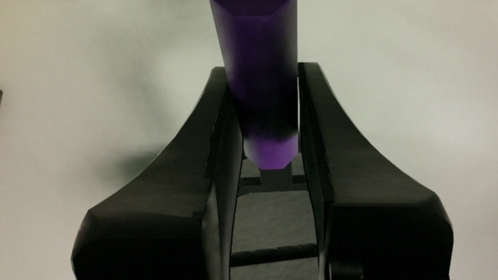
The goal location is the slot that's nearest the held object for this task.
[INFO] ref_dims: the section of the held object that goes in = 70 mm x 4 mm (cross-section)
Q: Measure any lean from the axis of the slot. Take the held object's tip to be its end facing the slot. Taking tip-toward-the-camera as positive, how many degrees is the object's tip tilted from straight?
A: -5 degrees
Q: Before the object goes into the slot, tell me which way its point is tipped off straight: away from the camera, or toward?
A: Away
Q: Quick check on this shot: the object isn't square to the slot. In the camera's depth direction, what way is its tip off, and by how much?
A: Away from the camera, 5°
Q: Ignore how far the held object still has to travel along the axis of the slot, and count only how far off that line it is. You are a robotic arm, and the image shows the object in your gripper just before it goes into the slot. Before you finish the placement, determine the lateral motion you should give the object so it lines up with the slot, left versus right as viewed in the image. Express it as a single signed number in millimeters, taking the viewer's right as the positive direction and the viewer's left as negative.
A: +1.1 mm
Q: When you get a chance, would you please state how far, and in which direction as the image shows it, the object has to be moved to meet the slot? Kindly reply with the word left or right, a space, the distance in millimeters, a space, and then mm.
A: right 1.1 mm
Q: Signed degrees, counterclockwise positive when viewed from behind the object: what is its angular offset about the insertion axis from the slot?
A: -5
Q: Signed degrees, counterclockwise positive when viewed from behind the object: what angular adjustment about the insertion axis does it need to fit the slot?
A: +5
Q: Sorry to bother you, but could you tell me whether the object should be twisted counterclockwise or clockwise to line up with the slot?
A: Counterclockwise
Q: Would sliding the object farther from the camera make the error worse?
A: Yes
